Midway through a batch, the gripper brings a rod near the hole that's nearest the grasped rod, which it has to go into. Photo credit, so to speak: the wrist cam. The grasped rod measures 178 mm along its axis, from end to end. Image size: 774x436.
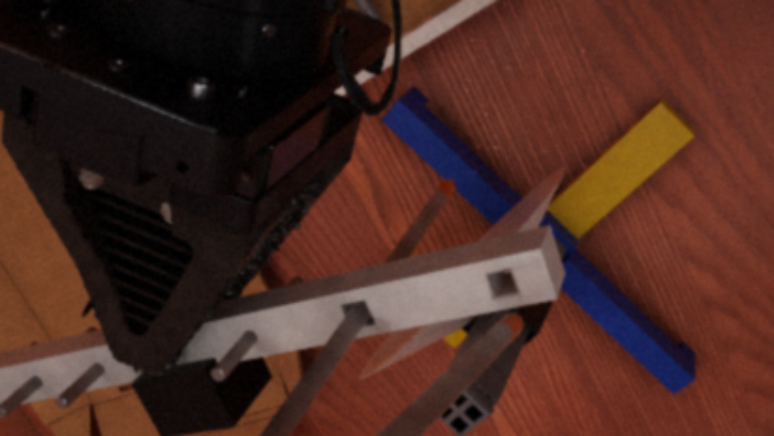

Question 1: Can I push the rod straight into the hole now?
No. Tilt the rod's tail end 8° to the right and 12° away from the viewer, pivoting on its leading end. Move the rod 6.7 mm to the left and 6.0 mm toward the viewer. Then push it straight in.

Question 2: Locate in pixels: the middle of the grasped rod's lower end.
[516, 319]

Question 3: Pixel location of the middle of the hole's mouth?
[501, 284]

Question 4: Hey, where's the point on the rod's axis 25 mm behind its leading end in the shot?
[489, 346]

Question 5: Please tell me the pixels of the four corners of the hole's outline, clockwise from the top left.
[485, 275], [510, 270], [518, 293], [493, 298]

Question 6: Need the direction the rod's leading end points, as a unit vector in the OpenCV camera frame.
[0.35, -0.24, 0.91]

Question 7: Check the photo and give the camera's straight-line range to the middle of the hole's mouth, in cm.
21.9 cm

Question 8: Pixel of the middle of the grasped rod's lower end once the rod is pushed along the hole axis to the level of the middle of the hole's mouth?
[518, 315]
